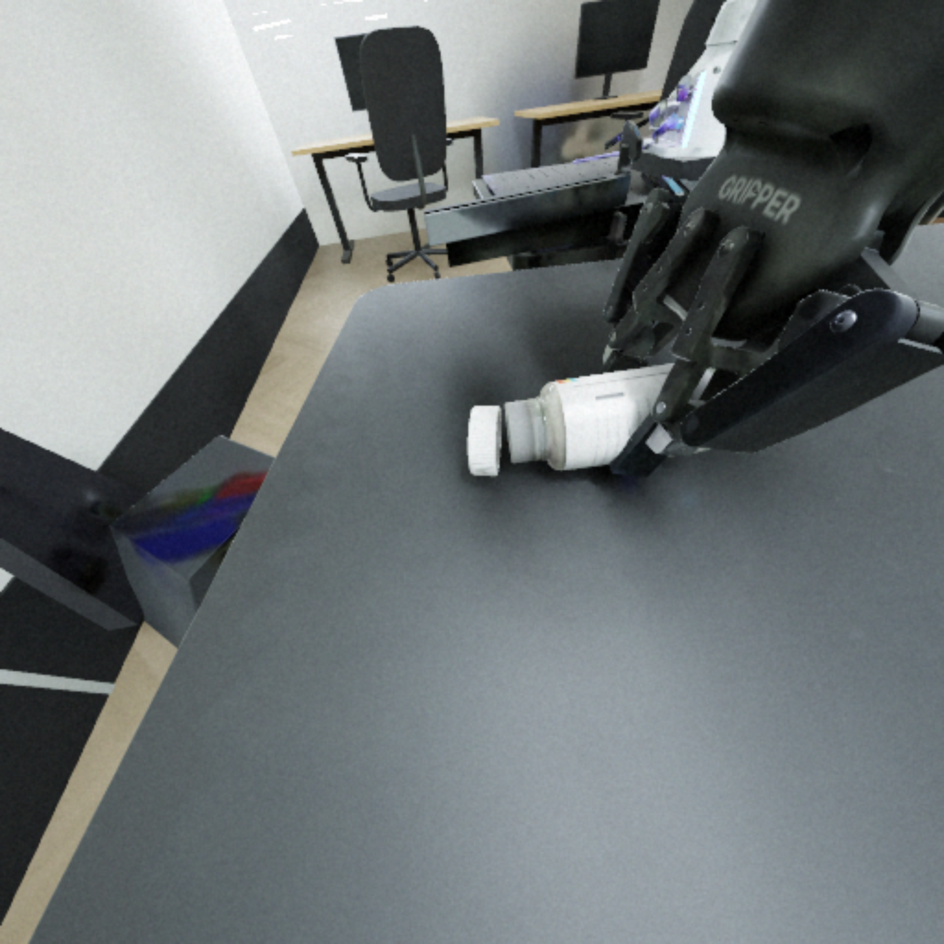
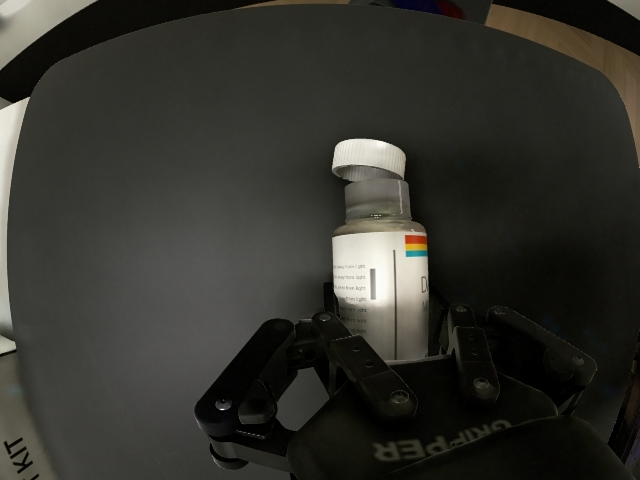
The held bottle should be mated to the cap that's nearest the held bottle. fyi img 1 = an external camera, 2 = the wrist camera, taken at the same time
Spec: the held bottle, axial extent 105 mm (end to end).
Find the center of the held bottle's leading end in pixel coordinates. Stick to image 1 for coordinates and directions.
(508, 433)

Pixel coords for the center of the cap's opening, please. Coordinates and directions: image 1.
(498, 441)

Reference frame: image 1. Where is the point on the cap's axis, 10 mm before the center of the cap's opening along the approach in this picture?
(515, 441)

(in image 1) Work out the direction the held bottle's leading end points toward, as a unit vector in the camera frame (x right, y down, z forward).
[-0.99, 0.13, 0.08]

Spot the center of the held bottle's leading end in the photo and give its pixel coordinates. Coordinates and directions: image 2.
(376, 187)

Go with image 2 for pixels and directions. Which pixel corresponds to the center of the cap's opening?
(367, 176)

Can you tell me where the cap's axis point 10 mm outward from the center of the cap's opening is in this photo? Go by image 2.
(365, 193)

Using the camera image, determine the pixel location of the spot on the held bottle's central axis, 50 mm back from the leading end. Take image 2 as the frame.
(380, 280)

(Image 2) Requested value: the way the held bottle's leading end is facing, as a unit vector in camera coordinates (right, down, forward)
[-0.03, -1.00, 0.08]

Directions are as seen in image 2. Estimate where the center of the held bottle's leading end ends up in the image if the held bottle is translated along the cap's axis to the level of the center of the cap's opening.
(377, 177)

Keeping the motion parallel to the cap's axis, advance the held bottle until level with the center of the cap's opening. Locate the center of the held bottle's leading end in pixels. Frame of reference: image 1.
(499, 433)

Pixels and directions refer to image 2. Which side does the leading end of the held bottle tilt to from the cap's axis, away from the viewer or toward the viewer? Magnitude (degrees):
away, 2°

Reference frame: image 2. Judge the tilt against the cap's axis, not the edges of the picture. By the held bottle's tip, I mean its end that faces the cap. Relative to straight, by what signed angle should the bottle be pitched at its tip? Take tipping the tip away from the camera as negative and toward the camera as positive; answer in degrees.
+2°

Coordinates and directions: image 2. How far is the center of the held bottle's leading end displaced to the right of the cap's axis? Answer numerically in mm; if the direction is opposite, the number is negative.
5.7

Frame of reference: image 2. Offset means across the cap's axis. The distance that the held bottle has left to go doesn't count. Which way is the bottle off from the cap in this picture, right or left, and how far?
Right, 5.7 mm

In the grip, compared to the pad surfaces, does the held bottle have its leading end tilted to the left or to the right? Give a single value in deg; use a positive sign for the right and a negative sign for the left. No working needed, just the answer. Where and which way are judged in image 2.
-1

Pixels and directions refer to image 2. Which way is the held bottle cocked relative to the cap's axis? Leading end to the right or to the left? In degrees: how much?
left, 11°

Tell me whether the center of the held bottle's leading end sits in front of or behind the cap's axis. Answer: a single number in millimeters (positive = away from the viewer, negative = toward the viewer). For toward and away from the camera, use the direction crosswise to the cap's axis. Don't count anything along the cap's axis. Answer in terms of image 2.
-0.2
